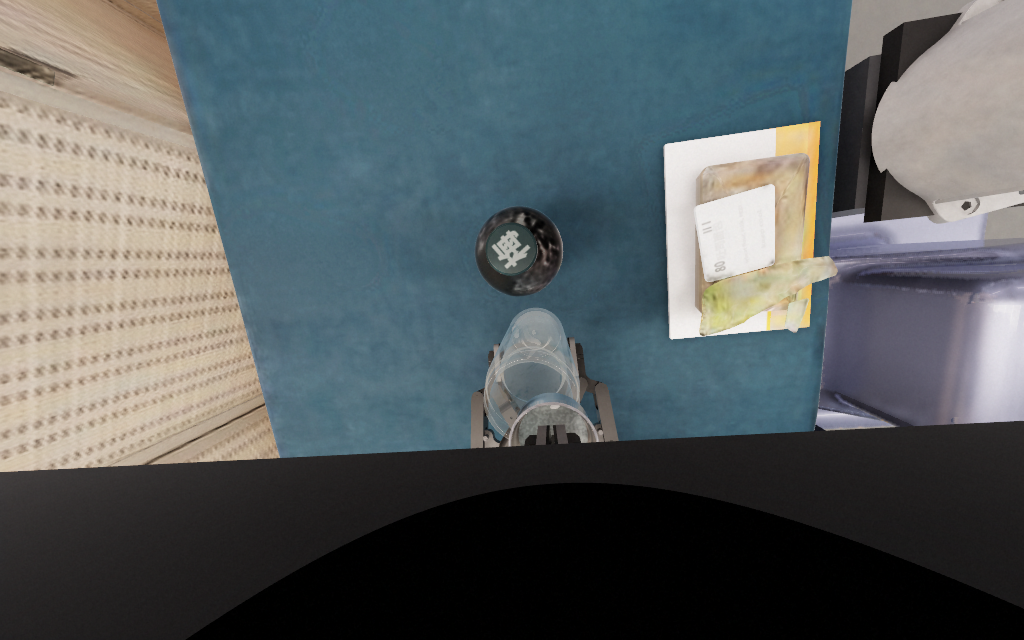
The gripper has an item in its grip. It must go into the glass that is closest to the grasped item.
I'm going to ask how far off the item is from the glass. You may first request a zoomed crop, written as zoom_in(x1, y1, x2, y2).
zoom_in(440, 290, 650, 500)
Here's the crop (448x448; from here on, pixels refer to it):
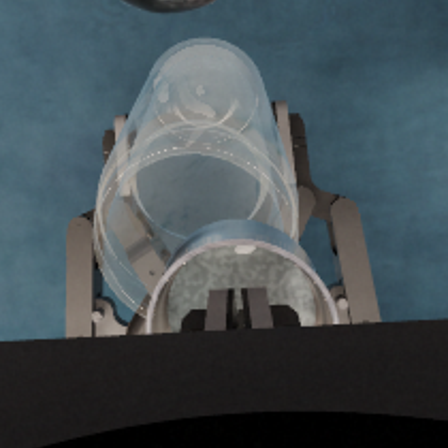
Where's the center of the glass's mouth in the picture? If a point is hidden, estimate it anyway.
(193, 240)
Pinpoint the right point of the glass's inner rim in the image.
(286, 244)
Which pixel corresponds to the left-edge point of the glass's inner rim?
(103, 237)
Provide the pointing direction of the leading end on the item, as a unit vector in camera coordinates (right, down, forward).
[0.11, -0.09, 0.99]
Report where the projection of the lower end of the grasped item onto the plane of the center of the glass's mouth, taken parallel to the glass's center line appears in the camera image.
(239, 291)
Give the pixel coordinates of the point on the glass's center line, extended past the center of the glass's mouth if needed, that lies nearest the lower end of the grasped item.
(193, 245)
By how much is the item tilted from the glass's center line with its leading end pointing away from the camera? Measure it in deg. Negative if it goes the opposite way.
+6
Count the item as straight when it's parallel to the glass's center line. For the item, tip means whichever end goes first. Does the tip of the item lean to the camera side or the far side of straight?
It leans to the far side, by 6°.
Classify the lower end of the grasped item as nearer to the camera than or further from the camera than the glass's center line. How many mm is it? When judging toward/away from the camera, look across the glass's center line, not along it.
Further, 15.8 mm
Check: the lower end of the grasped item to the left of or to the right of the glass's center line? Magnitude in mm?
Right, 13.7 mm
